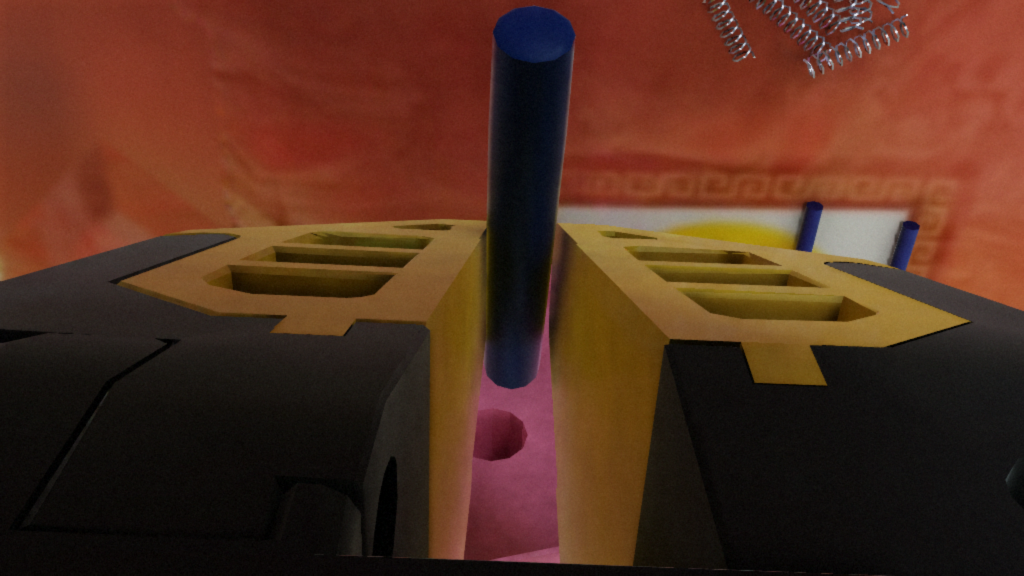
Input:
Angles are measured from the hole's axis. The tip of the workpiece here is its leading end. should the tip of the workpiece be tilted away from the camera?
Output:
no
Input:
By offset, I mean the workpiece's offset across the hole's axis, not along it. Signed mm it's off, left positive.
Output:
-2.4 mm
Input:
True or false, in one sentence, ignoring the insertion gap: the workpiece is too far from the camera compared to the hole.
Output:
False, it is not too far from the camera.
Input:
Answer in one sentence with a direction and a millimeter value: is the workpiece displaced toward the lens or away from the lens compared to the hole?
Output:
It is displaced 11.1 mm toward the lens.
